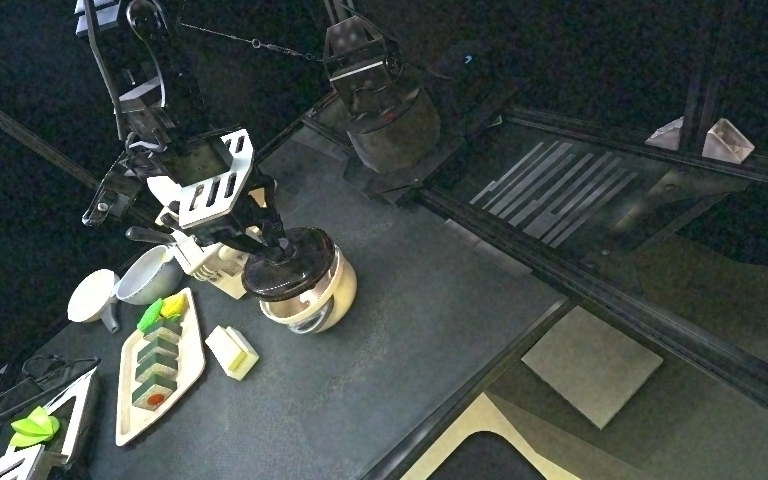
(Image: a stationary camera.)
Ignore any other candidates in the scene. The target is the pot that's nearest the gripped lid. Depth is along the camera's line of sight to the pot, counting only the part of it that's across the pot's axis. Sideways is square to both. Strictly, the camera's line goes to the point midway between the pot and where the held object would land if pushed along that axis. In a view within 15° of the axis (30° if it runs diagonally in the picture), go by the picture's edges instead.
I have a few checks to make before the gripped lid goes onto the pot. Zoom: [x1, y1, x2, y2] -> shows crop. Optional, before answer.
[220, 190, 370, 340]
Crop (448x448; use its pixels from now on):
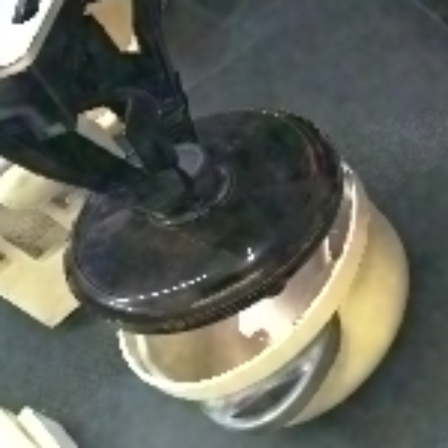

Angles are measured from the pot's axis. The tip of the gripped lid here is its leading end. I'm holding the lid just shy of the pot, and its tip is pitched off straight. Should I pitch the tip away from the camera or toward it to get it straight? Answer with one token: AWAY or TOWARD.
TOWARD

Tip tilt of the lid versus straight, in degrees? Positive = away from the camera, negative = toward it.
+6°

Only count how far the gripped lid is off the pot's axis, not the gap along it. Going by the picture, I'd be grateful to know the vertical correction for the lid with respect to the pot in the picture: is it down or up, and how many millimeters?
Down, 4.8 mm

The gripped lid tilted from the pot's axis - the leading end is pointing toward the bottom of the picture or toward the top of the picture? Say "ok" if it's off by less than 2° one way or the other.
Down

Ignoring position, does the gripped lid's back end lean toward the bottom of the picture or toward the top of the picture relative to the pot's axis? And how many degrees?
13° up

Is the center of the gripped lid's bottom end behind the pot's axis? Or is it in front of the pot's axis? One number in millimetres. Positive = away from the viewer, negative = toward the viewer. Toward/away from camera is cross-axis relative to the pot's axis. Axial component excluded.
9.9
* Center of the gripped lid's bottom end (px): x=208, y=216
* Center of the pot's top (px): x=233, y=254
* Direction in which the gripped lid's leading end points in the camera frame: [0.23, 0.70, 0.67]
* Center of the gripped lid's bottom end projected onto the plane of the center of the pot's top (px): x=231, y=235
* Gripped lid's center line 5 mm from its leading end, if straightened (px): x=200, y=209
